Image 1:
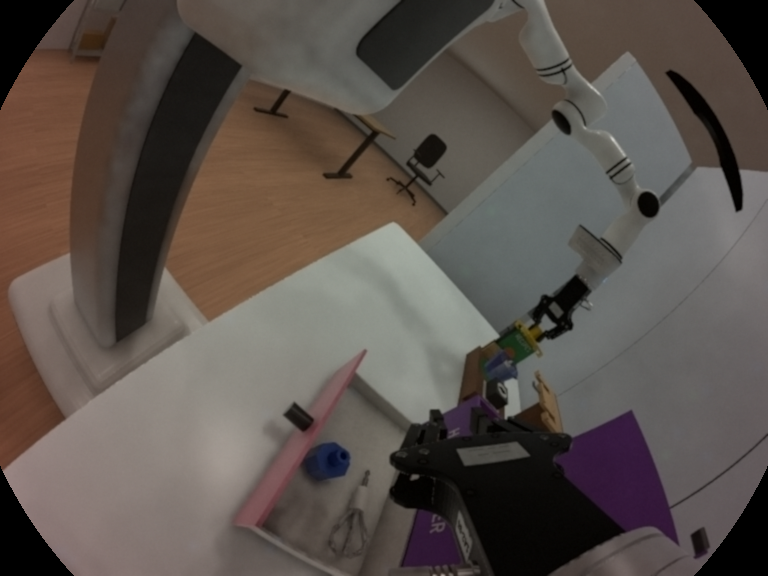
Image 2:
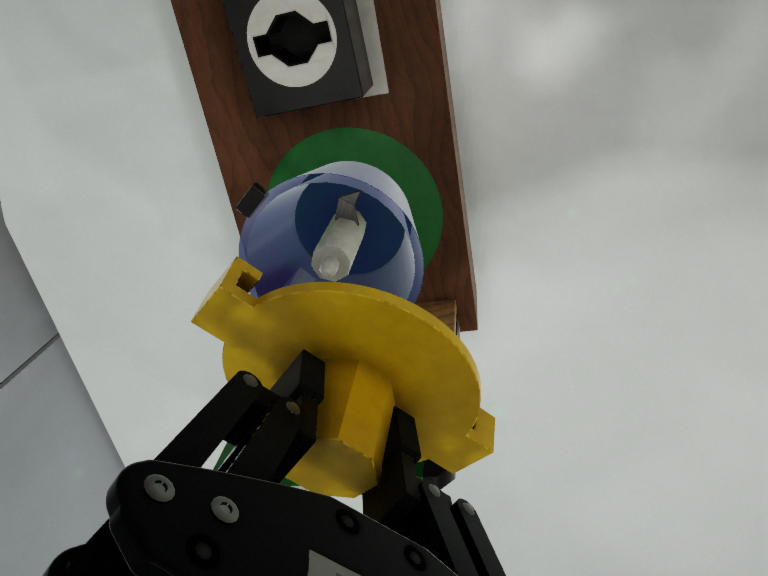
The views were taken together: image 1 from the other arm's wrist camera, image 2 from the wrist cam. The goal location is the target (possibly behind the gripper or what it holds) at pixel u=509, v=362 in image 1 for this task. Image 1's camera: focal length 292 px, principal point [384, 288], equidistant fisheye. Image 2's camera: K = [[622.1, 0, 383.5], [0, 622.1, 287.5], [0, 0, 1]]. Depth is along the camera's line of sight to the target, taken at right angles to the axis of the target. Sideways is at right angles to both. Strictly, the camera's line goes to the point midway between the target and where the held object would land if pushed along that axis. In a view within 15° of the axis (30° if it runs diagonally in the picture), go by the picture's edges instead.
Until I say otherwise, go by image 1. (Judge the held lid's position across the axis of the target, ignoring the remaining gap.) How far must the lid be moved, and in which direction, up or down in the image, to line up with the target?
18.6 mm down
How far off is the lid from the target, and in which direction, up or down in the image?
18.6 mm up
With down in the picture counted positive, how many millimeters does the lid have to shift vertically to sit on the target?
18.6 mm
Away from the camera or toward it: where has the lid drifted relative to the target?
Toward it
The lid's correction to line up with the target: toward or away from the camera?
Away
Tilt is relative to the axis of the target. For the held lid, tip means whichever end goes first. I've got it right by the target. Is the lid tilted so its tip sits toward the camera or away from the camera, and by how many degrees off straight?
Tip toward the camera, 15°
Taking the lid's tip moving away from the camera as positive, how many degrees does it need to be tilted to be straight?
15°
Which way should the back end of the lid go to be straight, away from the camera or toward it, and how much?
Toward the camera, 15 degrees.
